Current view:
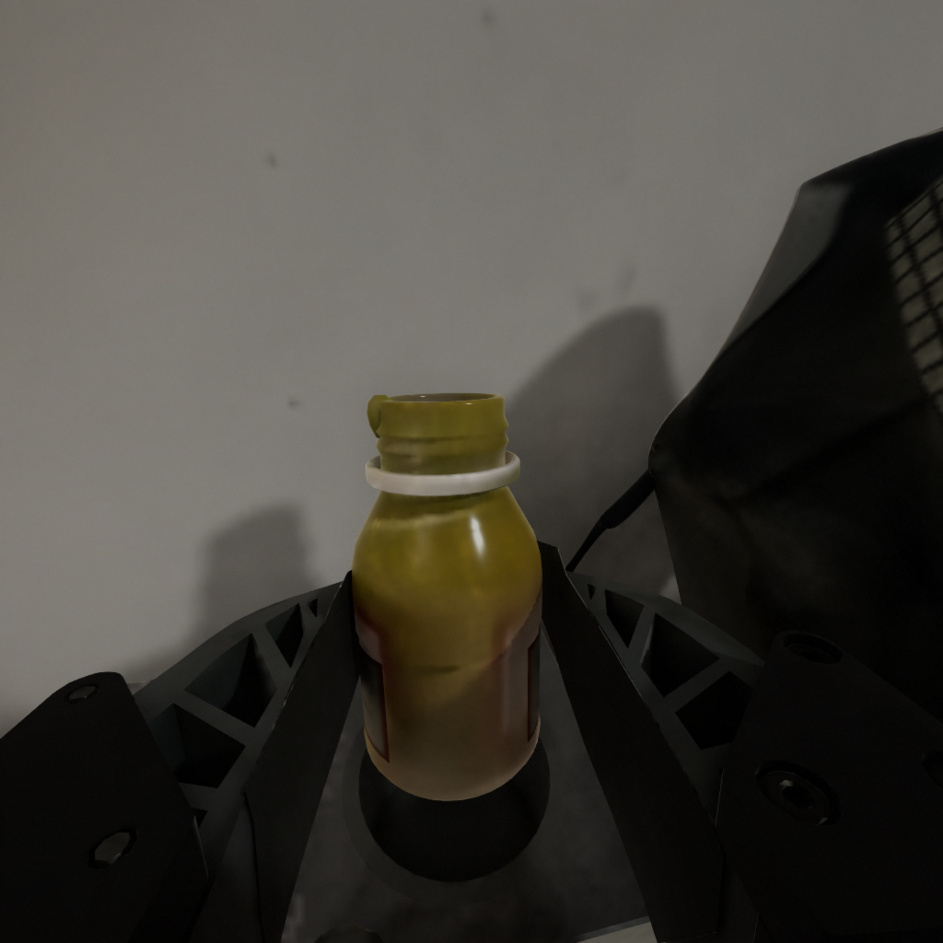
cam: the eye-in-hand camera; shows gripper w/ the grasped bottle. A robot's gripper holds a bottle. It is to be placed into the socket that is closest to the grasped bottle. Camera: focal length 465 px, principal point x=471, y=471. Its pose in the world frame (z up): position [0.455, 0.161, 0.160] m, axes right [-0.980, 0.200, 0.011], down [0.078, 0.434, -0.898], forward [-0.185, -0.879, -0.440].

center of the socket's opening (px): x=455, y=765
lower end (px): x=453, y=730
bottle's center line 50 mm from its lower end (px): x=446, y=537
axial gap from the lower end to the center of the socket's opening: 9 mm
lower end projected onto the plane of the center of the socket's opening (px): x=453, y=754

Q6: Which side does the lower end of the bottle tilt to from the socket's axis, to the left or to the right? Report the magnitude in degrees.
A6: right, 1°

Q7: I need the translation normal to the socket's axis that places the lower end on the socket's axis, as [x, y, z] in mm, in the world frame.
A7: [0.1, 2.9, 0.0]

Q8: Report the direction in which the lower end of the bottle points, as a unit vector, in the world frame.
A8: [0.01, 0.22, -0.97]

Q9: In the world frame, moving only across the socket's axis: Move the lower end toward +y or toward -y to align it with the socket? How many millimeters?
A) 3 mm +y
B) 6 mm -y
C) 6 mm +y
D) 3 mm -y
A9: A

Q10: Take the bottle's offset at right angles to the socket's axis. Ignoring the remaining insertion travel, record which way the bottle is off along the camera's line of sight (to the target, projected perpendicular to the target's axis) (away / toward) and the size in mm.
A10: Away, 3 mm

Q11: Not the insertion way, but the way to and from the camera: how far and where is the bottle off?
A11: 3 mm too far from the camera

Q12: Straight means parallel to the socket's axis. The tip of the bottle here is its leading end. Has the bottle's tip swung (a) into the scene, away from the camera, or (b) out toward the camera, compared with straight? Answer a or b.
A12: b

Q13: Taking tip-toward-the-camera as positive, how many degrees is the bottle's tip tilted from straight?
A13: 13 degrees
